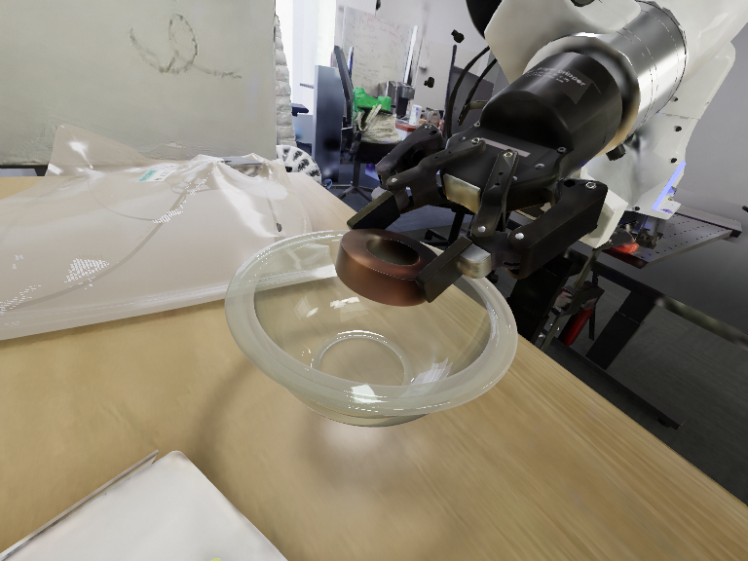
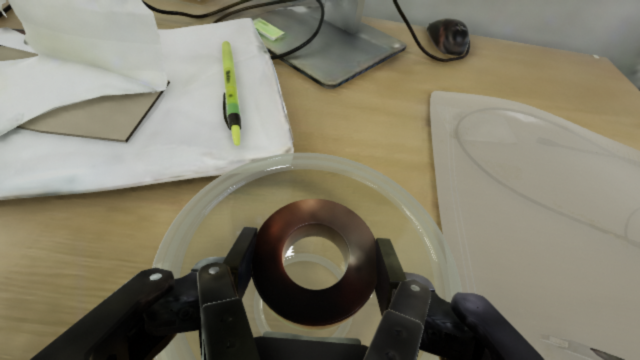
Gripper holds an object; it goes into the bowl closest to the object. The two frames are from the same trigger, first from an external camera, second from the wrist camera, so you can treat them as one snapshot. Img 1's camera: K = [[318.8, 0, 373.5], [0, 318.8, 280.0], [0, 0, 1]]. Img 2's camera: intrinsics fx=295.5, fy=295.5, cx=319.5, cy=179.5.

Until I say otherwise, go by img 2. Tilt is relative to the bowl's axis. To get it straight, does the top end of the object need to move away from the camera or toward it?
Away
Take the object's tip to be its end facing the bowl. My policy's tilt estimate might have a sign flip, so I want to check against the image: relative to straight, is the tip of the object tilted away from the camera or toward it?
The tip is tilted away from the camera.
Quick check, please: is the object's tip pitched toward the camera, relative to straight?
No
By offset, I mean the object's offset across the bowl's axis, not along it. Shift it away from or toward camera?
Away
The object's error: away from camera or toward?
Toward the camera.
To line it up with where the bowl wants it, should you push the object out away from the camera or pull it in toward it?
Push out
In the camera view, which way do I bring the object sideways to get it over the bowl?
To the left
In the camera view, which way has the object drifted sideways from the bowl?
To the right
